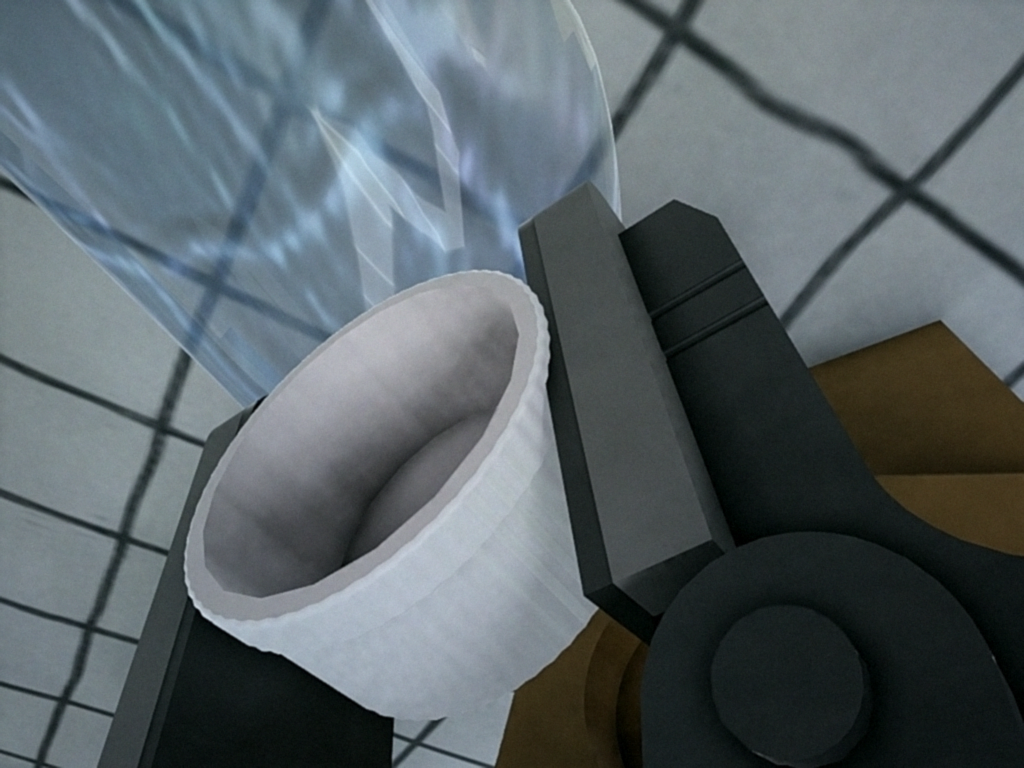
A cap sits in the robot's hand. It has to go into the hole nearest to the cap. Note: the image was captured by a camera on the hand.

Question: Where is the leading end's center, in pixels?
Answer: x=478, y=540
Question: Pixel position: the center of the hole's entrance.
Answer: x=695, y=688
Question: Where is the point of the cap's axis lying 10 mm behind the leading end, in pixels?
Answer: x=407, y=471
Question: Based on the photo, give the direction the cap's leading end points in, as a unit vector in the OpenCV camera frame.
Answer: [0.53, 0.65, 0.54]
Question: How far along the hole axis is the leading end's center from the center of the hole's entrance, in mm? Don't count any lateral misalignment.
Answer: 47.1 mm
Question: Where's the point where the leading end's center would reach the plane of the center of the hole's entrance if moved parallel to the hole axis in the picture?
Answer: x=686, y=704
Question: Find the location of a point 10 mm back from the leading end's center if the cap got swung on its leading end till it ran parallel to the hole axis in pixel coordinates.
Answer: x=405, y=482
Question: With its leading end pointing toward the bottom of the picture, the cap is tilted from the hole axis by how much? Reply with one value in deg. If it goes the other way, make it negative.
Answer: 6
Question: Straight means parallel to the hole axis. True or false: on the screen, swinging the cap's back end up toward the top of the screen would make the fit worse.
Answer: True
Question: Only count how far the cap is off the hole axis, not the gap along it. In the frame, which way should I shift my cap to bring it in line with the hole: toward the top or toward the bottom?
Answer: top
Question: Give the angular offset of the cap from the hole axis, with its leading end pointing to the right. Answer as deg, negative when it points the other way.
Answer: 0
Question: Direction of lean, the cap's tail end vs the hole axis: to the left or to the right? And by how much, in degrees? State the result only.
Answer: 0 degrees
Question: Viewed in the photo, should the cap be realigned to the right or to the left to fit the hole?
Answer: Right
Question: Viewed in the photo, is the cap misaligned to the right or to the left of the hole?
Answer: Left
